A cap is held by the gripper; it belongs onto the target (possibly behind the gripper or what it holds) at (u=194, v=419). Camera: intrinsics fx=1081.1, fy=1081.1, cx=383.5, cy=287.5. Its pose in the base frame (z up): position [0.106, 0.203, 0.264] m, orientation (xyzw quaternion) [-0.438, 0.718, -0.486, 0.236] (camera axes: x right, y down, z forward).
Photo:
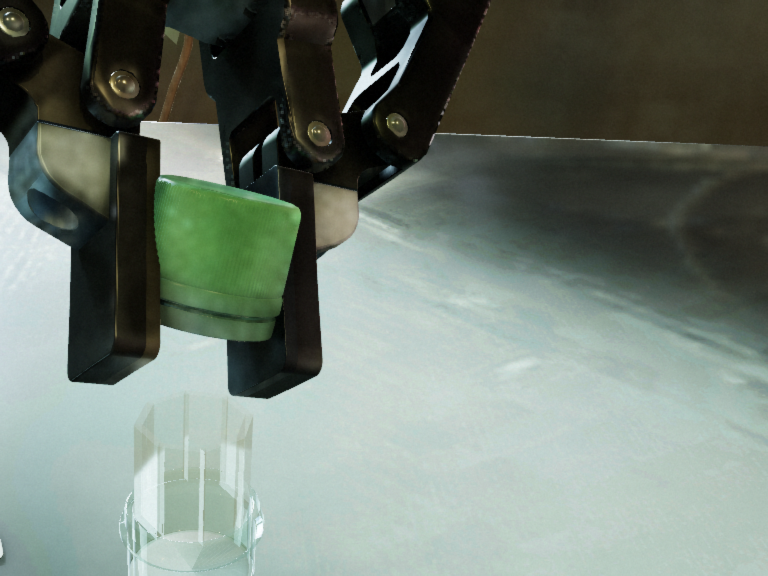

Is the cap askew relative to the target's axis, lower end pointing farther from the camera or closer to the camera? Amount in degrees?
Closer, 16 degrees
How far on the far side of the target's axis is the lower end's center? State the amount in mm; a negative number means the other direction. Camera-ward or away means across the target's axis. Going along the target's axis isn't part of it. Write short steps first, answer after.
Lower end at [199, 321], target at [194, 419]
Gap along the axis ≈ 17.6 mm
Pushed straight on, it lands at [198, 410]
Its miss has a component of 9.3 px farther from the camera
Scale that way ≈ 3.01 px/mm
Offset = 9.3 / 3.01 = 3.1 mm
=> 3.1
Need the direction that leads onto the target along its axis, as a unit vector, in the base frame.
[0.00, 0.00, -1.00]
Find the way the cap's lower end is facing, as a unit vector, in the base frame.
[-0.18, 0.29, -0.94]
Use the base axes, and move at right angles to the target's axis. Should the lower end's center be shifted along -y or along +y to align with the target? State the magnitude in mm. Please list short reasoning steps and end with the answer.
Move right ≈ -0.6 mm, along [-0.37, -0.93, 0.00]
Move farther from the camera ≈ -3.1 mm, along [0.93, -0.37, 0.00]
y: -0.6 × -0.93 + -3.1 × -0.37 = 1.7 mm
=> +y, 1.7 mm
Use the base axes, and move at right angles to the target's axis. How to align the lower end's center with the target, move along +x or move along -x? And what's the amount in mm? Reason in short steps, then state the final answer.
Move right ≈ -0.6 mm, along [-0.37, -0.93, 0.00]
Move farther from the camera ≈ -3.1 mm, along [0.93, -0.37, 0.00]
x: -0.6 × -0.37 + -3.1 × 0.93 = -2.7 mm
=> -x, 2.7 mm
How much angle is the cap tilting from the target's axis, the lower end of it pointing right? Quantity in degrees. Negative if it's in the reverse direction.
-12
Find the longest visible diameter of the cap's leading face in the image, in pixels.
148 px
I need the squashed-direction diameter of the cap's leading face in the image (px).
26 px
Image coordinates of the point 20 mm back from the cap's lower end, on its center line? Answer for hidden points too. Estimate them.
[226, 206]
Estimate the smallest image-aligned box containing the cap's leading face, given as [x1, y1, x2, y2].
[126, 301, 271, 342]
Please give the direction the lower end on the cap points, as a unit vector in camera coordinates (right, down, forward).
[-0.24, 0.96, 0.11]
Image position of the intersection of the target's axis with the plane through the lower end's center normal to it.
[196, 329]
